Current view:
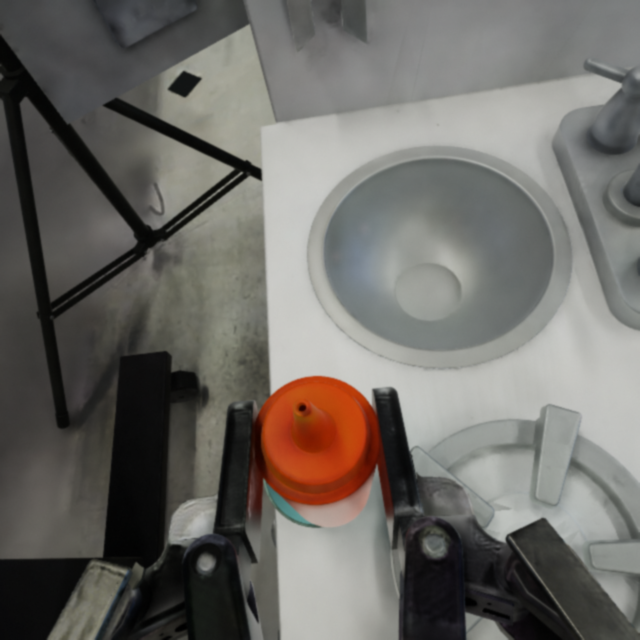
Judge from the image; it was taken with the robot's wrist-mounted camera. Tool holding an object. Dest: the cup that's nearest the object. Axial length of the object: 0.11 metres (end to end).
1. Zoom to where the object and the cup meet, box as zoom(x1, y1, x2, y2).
zoom(210, 360, 480, 630)
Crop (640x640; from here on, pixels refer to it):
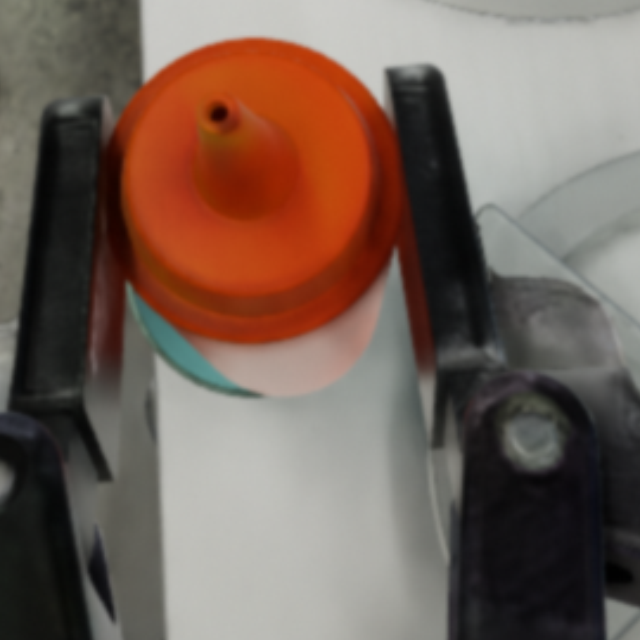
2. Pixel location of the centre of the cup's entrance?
x=253, y=256
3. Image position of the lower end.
x=282, y=292
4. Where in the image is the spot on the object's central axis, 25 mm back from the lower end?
x=275, y=268
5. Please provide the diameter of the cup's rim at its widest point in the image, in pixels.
259
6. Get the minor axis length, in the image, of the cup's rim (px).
246
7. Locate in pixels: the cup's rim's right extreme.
x=379, y=253
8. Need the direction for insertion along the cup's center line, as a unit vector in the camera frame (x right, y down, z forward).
[0.12, 0.41, 0.90]
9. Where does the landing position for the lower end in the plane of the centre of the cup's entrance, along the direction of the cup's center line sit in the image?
x=283, y=294
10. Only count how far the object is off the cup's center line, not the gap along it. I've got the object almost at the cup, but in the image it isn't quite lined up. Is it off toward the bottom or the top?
bottom
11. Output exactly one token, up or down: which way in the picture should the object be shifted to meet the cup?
up
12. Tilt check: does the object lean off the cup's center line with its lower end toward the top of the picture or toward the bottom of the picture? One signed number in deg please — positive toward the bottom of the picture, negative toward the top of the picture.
1
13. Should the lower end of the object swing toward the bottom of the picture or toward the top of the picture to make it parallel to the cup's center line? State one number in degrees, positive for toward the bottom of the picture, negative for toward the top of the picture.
-1
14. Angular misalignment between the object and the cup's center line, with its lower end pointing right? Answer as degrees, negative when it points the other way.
-4
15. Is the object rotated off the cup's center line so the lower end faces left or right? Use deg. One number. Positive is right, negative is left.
-4
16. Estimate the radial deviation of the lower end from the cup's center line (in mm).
9
